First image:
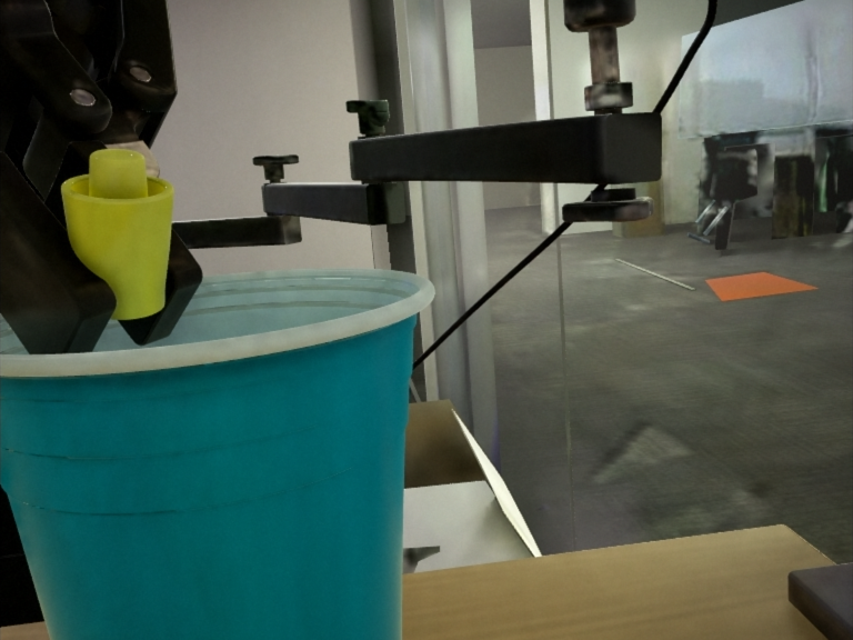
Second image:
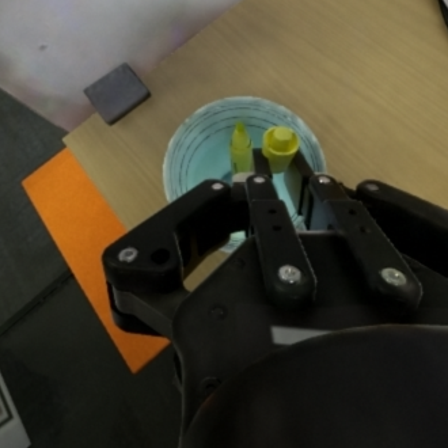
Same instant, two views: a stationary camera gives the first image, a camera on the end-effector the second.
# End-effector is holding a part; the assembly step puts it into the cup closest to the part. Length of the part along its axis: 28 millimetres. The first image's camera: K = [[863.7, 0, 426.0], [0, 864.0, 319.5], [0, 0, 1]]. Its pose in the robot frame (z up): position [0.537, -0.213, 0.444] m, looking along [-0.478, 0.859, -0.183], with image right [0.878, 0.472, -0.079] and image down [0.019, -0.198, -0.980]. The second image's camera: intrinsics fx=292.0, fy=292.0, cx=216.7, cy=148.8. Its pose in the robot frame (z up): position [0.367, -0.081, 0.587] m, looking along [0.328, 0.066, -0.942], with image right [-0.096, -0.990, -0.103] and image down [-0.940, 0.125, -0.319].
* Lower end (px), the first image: (123, 303)
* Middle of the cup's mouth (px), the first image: (197, 302)
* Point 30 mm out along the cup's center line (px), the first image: (178, 153)
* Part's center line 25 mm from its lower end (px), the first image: (117, 170)
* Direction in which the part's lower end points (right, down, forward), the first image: [-0.10, 0.91, 0.40]
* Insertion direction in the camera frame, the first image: [0.08, 0.98, 0.18]
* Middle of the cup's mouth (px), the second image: (242, 168)
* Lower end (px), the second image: (274, 162)
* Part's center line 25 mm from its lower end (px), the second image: (282, 136)
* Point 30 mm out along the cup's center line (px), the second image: (240, 152)
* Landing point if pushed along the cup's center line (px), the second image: (274, 164)
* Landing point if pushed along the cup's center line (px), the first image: (125, 320)
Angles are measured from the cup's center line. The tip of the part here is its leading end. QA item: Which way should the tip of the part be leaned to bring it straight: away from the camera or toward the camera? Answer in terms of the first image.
The tip should be leaned 15.5° toward the camera.
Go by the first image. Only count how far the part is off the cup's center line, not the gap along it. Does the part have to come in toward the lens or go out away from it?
out
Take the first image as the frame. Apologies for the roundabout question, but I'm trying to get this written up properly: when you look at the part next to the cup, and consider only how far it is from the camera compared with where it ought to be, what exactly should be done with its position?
Move it farther from the camera
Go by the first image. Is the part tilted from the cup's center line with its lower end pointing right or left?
Left
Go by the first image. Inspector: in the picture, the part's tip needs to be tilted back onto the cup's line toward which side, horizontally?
Right
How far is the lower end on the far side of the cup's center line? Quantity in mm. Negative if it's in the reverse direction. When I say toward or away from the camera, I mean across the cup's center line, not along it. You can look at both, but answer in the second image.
4.7
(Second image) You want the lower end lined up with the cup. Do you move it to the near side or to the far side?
Near side
